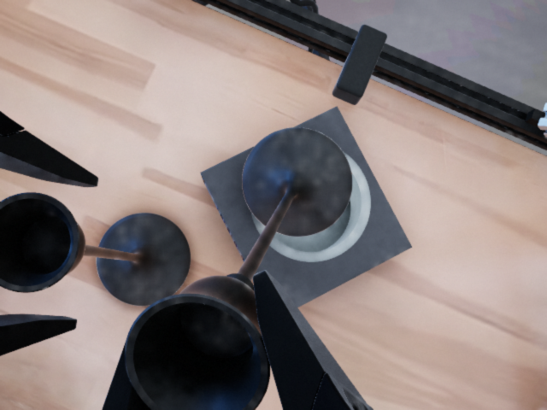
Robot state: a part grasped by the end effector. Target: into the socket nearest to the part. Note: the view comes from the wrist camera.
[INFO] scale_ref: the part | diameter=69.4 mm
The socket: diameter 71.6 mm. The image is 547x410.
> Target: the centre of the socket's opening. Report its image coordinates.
(310, 200)
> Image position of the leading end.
(296, 182)
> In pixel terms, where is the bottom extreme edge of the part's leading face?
(299, 235)
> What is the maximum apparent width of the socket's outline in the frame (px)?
103
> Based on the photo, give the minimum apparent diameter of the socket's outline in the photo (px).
100
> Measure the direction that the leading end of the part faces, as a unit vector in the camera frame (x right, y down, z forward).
[0.14, -0.22, 0.97]
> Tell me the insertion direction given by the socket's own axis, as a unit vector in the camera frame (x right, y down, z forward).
[-0.07, 0.12, 0.99]
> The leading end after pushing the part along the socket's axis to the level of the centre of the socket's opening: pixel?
(291, 190)
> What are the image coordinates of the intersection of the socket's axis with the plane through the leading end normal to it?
(318, 193)
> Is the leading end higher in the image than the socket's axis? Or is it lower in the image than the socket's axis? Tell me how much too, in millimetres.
6.8 mm higher
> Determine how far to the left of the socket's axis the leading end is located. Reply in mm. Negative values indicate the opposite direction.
+13.7
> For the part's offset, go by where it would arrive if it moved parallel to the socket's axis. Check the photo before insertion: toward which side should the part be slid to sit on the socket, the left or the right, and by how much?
The right, 13.7 mm
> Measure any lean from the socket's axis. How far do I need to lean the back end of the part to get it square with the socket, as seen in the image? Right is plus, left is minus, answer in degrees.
12°
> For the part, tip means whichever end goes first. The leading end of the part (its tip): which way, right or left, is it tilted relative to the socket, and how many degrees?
Right, 12°
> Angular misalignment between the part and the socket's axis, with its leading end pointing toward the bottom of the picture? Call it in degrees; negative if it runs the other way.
-20
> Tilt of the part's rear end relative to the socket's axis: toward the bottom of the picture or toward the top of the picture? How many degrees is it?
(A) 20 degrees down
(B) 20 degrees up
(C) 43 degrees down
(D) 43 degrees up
A
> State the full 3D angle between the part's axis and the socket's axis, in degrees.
23
